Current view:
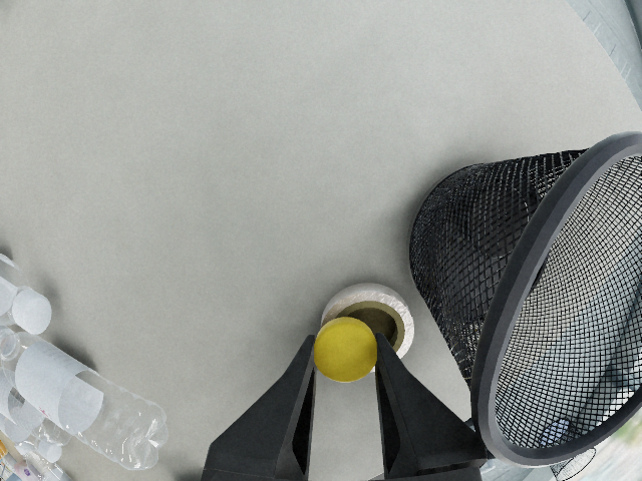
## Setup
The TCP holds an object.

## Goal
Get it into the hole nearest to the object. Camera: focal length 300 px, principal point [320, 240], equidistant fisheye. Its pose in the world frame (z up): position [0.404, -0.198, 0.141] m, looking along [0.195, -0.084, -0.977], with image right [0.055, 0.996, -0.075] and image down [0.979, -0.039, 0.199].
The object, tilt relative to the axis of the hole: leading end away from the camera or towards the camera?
away
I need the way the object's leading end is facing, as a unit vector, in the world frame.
[0.26, -0.01, -0.97]
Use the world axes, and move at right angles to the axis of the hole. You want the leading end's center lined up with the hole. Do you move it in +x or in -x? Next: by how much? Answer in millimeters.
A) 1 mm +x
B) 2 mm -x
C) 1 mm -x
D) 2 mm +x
B
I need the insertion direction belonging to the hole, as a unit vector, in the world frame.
[0.00, 0.00, -1.00]
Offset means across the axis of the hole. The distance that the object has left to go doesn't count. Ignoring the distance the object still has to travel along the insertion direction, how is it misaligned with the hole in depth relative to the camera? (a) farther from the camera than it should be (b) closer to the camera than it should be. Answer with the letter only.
a
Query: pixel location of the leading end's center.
[345, 346]
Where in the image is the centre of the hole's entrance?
[367, 335]
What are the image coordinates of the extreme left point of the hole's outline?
[337, 337]
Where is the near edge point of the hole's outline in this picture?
[366, 307]
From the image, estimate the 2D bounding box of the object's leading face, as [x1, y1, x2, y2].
[315, 316, 375, 373]
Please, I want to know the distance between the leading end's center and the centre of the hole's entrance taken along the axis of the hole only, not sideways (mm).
6 mm
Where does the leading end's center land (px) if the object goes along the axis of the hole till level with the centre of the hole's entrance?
[345, 339]
